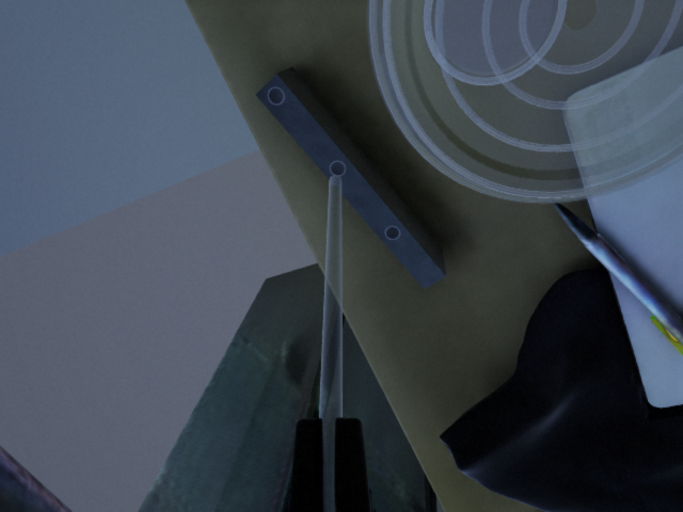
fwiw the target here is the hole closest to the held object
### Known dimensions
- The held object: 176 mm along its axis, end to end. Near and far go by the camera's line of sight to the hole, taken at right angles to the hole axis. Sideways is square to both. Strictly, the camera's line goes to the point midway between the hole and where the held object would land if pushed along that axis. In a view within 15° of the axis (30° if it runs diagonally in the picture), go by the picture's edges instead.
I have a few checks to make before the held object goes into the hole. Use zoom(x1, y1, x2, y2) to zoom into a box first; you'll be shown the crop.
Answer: zoom(270, 130, 380, 240)
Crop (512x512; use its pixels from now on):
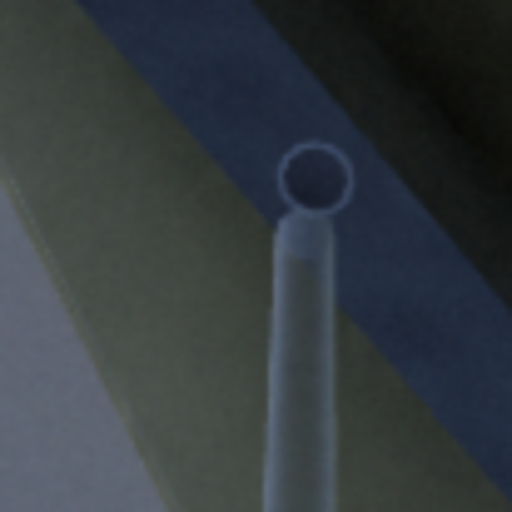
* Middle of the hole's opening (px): (315, 179)
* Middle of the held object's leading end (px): (305, 234)
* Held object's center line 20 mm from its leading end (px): (303, 336)
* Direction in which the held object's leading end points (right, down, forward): [0.00, -0.62, 0.78]
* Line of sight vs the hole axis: 19.3°
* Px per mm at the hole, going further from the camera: 9.3
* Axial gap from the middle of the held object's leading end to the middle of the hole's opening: 3.8 mm
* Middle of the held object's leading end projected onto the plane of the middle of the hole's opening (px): (310, 222)
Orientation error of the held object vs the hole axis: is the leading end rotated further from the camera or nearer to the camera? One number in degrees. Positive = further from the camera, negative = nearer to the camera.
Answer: -5.9
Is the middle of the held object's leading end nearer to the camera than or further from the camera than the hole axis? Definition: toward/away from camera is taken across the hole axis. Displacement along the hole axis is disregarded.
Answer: Further
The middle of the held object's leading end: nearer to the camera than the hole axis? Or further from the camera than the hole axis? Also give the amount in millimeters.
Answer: 4.5 mm further
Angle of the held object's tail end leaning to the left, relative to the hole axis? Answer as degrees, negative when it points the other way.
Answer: -10.5
